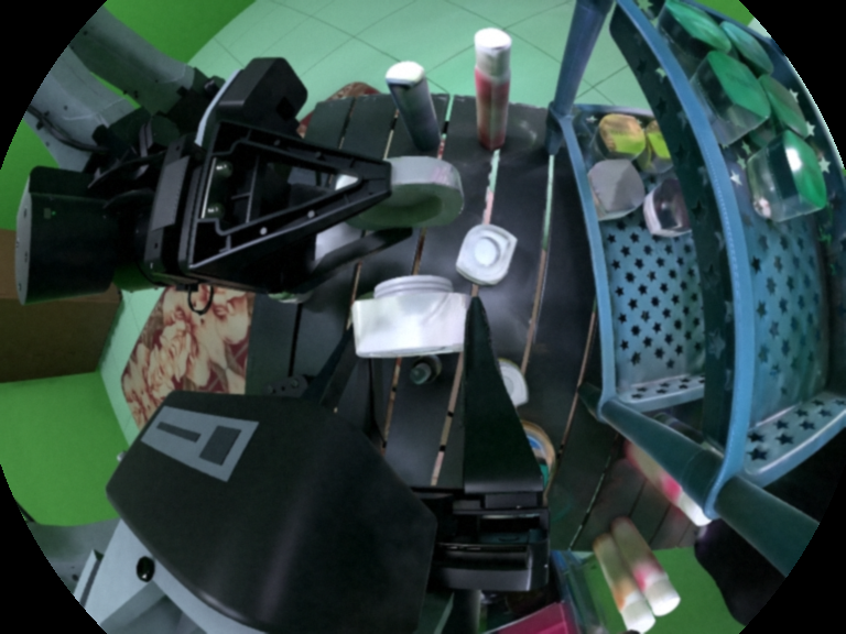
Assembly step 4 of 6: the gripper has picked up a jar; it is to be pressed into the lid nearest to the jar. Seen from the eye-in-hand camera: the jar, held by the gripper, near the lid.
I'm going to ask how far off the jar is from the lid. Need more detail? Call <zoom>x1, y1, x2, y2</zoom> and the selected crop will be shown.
<zoom>210, 130, 510, 430</zoom>
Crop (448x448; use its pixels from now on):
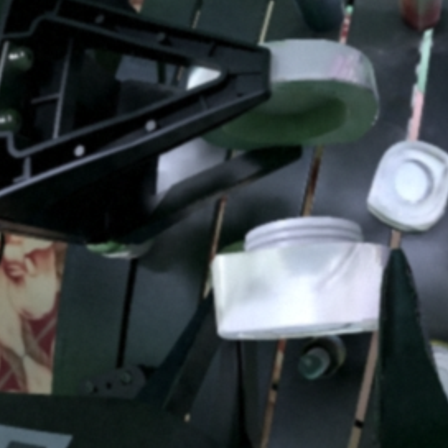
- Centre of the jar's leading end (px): [303, 235]
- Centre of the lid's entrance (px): [284, 120]
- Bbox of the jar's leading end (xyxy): [245, 217, 360, 250]
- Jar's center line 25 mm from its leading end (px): [309, 316]
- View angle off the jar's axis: 74°
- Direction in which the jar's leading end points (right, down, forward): [-0.08, -0.98, 0.18]
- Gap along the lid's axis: 32.6 mm
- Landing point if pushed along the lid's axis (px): [294, 136]
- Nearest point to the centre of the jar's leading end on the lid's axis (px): [293, 228]
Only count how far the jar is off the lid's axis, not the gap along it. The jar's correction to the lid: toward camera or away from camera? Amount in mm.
Toward camera, 14.1 mm.
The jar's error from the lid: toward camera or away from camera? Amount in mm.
Away from camera, 14.1 mm.
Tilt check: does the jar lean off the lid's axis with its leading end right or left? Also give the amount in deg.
0°
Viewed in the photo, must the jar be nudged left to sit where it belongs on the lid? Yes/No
Yes
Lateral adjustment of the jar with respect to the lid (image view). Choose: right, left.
Left
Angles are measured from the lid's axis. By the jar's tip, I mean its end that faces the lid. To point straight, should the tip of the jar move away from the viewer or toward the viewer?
toward
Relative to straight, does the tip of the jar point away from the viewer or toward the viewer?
away
